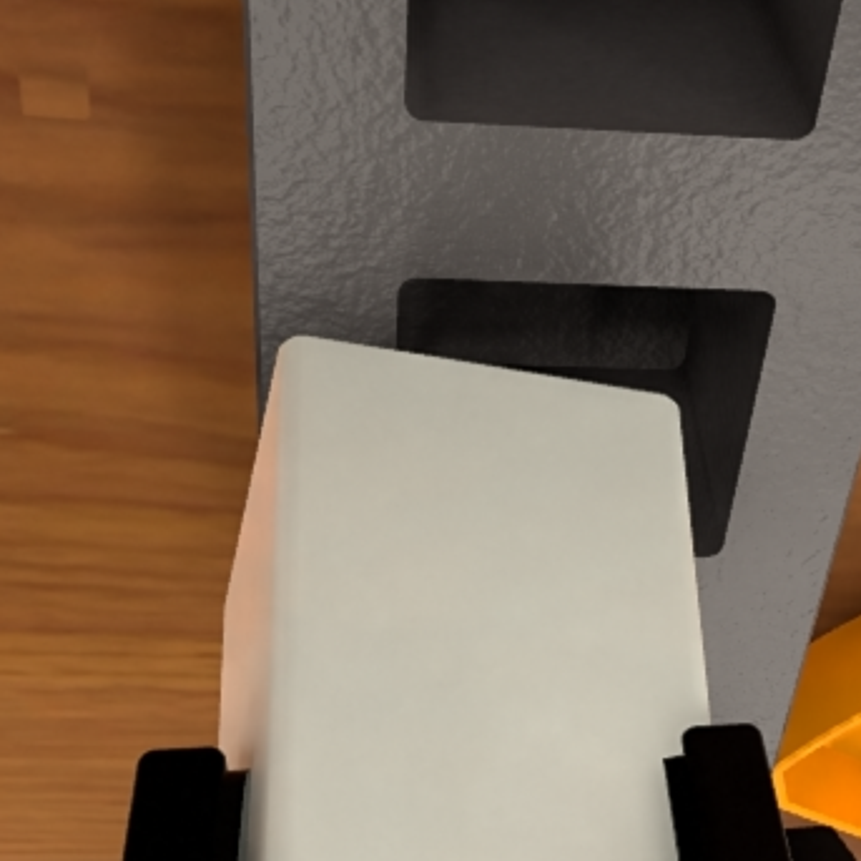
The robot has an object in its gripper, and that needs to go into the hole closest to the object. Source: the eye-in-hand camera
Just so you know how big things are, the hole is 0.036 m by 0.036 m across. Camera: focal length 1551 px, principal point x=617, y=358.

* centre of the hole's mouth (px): x=573, y=429
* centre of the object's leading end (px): x=443, y=504
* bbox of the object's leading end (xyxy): [223, 325, 682, 649]
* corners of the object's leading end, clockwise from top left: x=282, y=325, x=682, y=391, x=574, y=649, x=223, y=608
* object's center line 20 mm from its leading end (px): x=447, y=674
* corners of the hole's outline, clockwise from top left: x=398, y=276, x=779, y=290, x=721, y=557, x=388, y=554
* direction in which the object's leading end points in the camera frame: [-0.10, -0.63, 0.77]
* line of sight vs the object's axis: 44°
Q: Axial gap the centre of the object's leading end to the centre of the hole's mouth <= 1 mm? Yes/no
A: no
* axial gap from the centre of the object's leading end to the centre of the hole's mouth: 12.7 mm
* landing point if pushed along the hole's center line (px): x=442, y=415
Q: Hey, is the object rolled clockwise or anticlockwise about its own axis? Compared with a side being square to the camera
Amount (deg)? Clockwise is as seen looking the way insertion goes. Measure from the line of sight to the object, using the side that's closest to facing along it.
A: clockwise, 14°
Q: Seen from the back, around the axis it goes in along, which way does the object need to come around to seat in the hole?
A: Counterclockwise
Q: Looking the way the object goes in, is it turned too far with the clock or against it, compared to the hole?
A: With it
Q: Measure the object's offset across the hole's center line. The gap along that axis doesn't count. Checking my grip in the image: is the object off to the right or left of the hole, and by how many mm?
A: Left, 12.9 mm
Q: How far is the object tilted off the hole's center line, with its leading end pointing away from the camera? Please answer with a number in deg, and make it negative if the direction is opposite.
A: -1
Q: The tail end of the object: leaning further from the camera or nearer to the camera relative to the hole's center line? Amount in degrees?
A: further, 1°
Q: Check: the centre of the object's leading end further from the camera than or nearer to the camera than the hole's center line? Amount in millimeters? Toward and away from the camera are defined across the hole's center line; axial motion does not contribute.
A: nearer, 3.0 mm
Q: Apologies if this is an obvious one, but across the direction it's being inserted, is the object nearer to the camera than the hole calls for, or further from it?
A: nearer
